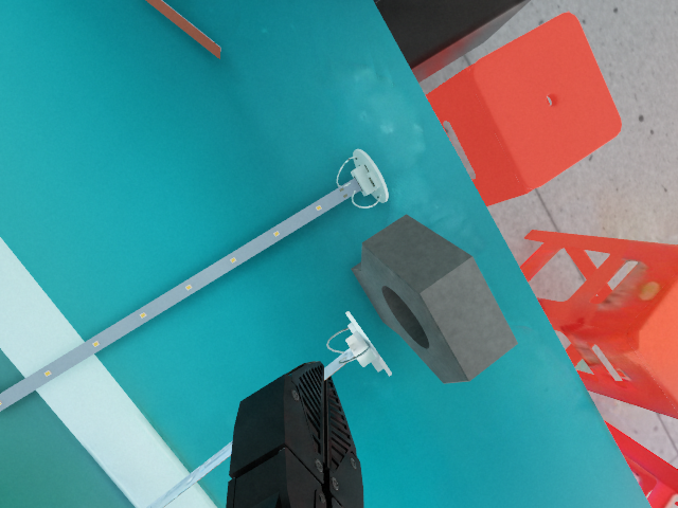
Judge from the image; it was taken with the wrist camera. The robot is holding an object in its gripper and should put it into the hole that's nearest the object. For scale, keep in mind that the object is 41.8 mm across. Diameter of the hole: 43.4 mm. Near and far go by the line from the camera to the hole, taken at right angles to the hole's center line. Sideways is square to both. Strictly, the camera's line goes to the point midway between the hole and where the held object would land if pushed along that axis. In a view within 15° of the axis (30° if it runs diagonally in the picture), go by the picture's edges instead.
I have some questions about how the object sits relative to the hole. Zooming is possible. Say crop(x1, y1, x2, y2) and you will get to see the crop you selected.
crop(110, 108, 510, 508)
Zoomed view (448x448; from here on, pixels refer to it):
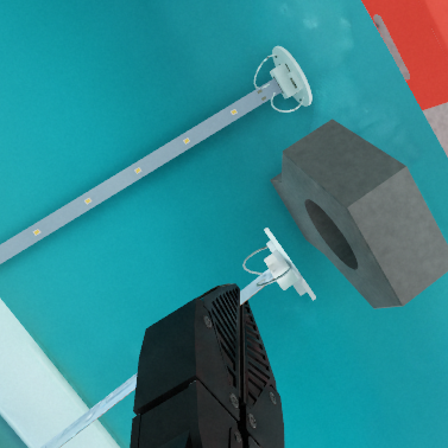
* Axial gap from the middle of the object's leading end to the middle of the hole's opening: 25 mm

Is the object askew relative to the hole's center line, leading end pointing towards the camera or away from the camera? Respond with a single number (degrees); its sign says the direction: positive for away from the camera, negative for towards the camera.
-6
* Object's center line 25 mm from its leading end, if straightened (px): [249, 290]
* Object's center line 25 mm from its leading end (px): [250, 291]
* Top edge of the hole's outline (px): [305, 200]
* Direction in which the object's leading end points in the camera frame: [0.82, -0.57, 0.08]
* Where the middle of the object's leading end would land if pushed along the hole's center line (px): [331, 233]
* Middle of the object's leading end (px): [291, 261]
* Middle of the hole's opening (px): [329, 234]

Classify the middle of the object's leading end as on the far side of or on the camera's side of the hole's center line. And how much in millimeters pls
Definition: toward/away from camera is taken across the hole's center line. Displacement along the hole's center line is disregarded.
Hard to tell from this view: somewhere between 6 mm to the camera's side and 6 mm to the far side. I'd look again from closer, or from another side.
